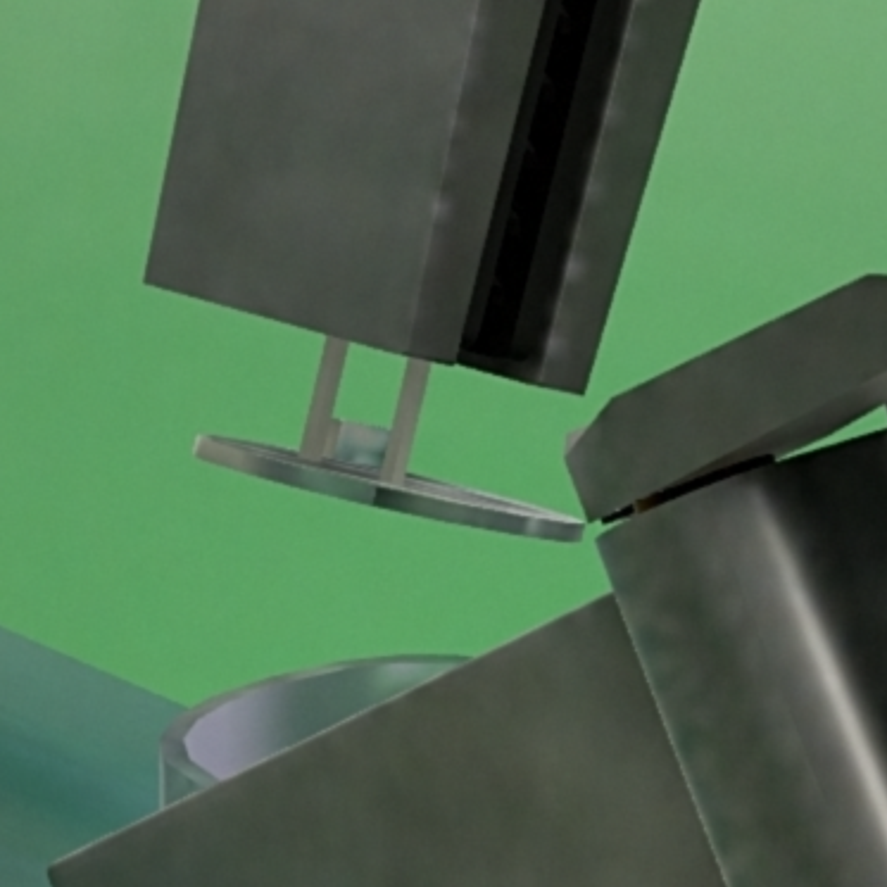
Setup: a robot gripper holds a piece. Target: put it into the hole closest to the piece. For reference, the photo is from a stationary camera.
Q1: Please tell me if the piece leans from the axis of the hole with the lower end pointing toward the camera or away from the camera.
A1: Toward
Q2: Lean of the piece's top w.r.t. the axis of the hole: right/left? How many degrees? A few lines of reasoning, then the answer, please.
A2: Lower end at (388, 498)
10 mm back along its center line: (427, 330)
If it were straight, that would be at (389, 333)
The difference has a component of 38.7 px right
At about 17.36 px/mm, that's 38.7 / 17.36 = 2.2 mm
Its top leans asin(2.2 / 10) = 13° that way, so its lower end points left
So: Right, 13°
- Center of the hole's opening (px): (387, 733)
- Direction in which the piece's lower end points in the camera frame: [-0.23, 0.97, 0.01]
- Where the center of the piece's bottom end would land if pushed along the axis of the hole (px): (386, 733)
